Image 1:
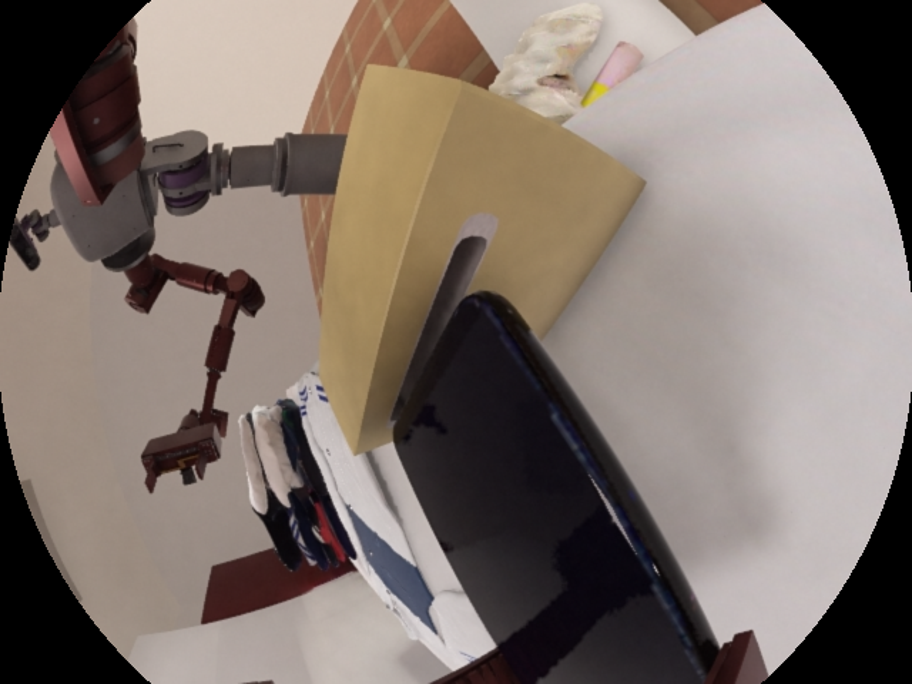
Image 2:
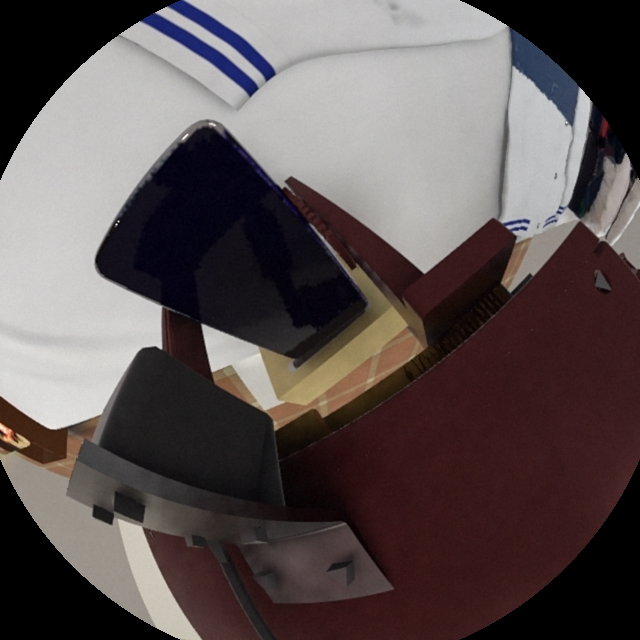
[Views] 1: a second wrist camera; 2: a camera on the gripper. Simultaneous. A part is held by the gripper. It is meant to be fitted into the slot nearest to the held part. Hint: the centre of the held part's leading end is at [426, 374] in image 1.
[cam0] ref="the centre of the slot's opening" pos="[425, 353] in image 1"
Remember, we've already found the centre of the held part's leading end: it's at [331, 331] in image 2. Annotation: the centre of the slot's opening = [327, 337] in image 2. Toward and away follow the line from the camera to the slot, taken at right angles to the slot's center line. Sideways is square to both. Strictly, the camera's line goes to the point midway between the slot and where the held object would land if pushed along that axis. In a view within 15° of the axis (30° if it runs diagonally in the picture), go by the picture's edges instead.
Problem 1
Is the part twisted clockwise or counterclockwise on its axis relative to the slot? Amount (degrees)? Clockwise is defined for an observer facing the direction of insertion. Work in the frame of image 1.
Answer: 2° clockwise
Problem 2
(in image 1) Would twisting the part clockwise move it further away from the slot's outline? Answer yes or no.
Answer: Yes
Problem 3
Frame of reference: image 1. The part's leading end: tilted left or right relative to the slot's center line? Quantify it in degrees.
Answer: 6° right
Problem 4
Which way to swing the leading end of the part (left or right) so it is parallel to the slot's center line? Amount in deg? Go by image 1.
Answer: 6° left
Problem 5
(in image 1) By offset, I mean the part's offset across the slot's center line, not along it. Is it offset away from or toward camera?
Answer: Away
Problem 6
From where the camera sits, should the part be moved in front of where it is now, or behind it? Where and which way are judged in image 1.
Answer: in front
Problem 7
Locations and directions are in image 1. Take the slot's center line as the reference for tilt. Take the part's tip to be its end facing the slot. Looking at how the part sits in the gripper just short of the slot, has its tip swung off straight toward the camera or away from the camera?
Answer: Its tip has swung 2° away from the camera.
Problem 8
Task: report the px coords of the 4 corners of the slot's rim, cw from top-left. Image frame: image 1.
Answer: [460, 235], [491, 236], [409, 415], [388, 423]
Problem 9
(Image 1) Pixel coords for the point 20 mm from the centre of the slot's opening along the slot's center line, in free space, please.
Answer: [464, 411]
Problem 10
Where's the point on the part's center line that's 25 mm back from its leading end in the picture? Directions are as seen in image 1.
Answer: [464, 451]
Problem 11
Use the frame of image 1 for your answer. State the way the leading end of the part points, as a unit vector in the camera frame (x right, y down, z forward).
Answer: [-0.44, -0.76, 0.49]
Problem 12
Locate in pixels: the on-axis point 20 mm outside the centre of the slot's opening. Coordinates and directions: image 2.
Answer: [313, 329]
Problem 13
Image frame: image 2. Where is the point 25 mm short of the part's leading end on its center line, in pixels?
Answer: [316, 320]
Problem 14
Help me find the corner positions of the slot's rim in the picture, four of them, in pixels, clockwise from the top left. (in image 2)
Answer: [291, 361], [361, 303], [367, 310], [295, 370]
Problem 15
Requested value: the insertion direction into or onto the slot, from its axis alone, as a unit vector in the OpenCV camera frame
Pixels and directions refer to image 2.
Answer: [0.53, 0.38, 0.76]
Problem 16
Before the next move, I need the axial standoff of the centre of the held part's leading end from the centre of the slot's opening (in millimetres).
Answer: 3
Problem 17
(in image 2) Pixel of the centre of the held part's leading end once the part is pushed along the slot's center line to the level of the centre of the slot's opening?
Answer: [333, 332]
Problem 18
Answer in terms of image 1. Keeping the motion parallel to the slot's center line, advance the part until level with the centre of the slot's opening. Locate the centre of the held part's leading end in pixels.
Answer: [421, 366]
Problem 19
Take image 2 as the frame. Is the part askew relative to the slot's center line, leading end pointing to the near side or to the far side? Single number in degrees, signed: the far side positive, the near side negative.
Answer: 6
